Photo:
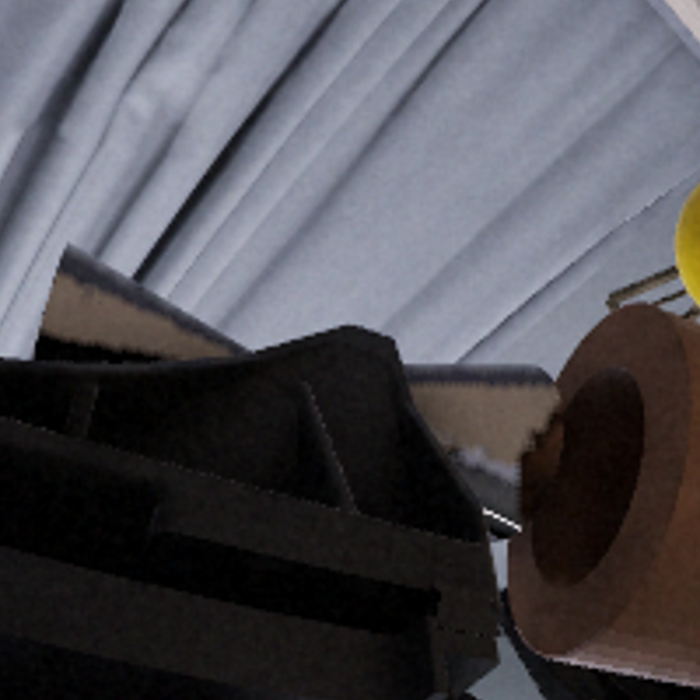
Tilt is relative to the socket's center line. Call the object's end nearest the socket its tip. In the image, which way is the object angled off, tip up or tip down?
Tip up
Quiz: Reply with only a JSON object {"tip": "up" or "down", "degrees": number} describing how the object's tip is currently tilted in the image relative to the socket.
{"tip": "up", "degrees": 2}
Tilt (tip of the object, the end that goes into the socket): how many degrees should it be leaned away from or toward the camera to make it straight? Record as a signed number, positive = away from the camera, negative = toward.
-13°
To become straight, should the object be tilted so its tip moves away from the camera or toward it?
It should be tilted so its tip moves toward the camera.
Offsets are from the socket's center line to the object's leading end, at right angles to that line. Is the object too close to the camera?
No.
